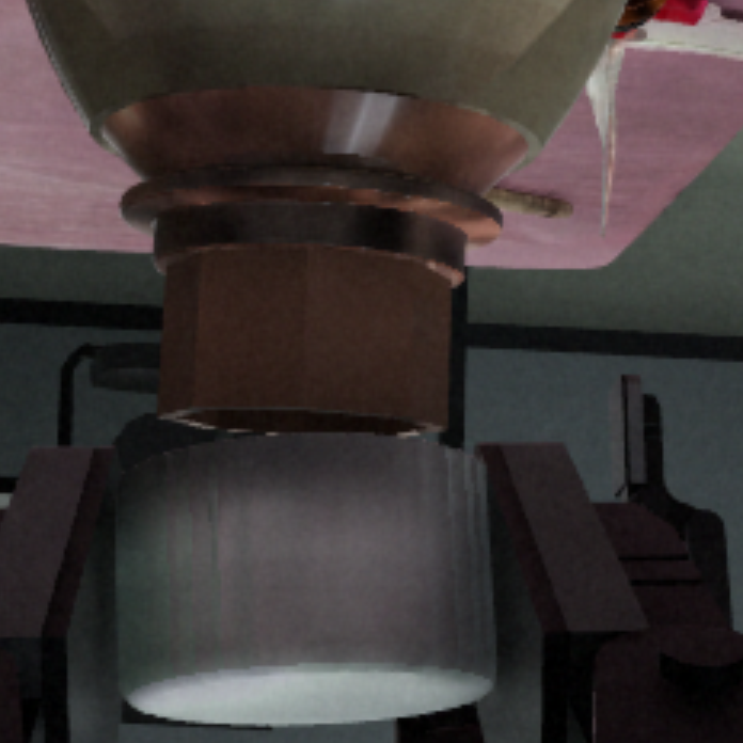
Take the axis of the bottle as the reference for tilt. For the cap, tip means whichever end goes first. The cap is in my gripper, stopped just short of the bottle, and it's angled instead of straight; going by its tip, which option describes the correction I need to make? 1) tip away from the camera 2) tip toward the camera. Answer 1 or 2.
2
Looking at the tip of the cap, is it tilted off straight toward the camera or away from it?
Away
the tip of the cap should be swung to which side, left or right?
right
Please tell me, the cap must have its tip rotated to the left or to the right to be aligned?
To the right.
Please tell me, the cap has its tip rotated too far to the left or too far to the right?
Too far to the left.
